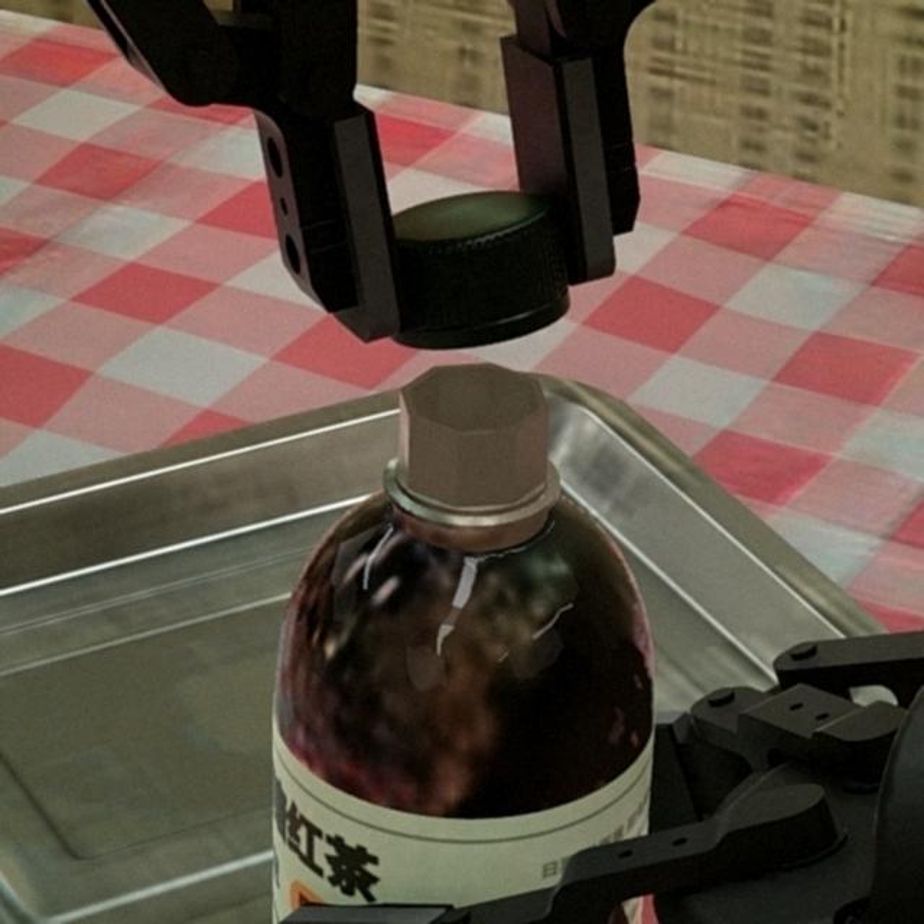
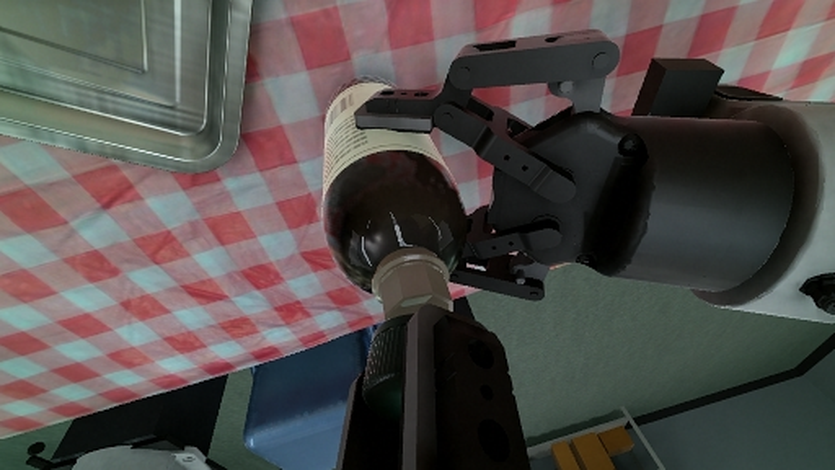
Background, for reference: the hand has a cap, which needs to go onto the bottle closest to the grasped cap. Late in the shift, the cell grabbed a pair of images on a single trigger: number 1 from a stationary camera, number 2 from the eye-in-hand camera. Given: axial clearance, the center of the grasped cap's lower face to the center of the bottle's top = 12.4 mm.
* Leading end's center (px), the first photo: [479, 319]
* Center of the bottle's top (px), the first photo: [474, 398]
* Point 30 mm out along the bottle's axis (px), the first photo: [478, 231]
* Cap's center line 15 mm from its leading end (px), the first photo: [464, 230]
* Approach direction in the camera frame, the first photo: [-0.02, 0.86, 0.51]
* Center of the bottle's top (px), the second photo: [419, 317]
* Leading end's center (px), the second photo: [422, 345]
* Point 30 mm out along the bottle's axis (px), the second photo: [442, 409]
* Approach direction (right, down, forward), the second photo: [-0.19, -0.62, 0.76]
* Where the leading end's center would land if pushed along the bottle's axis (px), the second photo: [414, 312]
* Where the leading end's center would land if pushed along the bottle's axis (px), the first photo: [477, 387]

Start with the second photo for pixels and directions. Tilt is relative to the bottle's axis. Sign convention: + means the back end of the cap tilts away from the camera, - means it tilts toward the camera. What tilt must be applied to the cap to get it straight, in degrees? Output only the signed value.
+4

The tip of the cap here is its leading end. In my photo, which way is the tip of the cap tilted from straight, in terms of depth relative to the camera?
Away from the camera

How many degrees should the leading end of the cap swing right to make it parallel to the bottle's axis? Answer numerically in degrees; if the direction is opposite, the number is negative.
-15

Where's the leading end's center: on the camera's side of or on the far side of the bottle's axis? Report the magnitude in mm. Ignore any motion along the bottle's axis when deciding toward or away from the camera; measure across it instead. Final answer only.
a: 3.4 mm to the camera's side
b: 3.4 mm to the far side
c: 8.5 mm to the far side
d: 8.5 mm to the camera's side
a

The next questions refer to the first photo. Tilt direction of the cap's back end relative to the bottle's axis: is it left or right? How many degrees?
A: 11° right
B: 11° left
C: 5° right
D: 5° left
B

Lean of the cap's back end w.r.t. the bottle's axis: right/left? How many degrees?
Left, 11°
